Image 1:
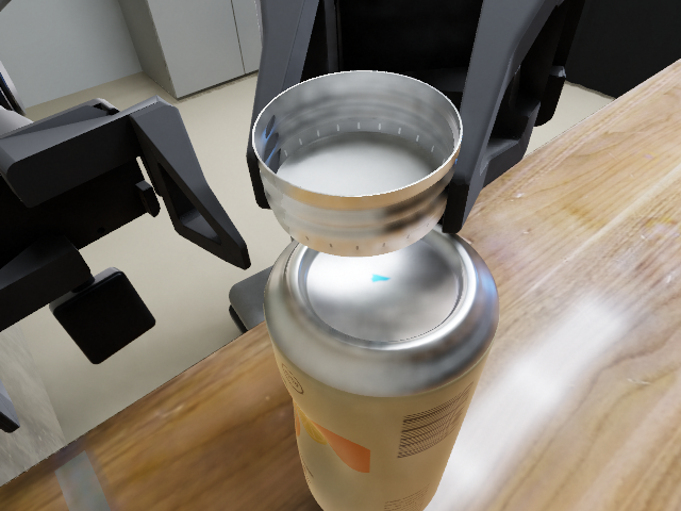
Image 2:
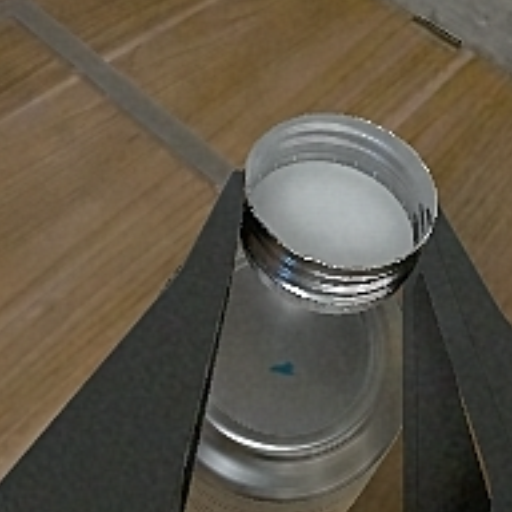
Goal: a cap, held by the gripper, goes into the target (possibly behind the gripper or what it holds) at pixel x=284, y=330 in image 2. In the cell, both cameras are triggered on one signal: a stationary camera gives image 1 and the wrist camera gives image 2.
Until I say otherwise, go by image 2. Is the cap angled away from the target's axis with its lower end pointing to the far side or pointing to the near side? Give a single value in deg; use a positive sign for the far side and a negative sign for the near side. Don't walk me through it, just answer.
-5
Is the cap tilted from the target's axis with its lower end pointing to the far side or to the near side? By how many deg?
Near side, 5°
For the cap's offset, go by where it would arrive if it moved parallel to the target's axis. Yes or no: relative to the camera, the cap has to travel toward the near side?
Yes
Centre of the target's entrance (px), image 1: [380, 270]
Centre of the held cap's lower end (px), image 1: [358, 192]
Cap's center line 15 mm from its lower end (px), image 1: [356, 133]
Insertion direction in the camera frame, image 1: [0.03, 0.69, 0.72]
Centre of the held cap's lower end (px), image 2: [326, 235]
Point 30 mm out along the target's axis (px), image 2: [302, 265]
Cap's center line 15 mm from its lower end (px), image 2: [339, 189]
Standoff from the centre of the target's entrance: 31 mm
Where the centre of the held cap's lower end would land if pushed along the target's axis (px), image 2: [305, 304]
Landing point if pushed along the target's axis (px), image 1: [358, 286]
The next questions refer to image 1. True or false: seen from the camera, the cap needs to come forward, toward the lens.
False
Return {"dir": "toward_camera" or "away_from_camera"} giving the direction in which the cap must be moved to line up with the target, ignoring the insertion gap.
{"dir": "away_from_camera"}
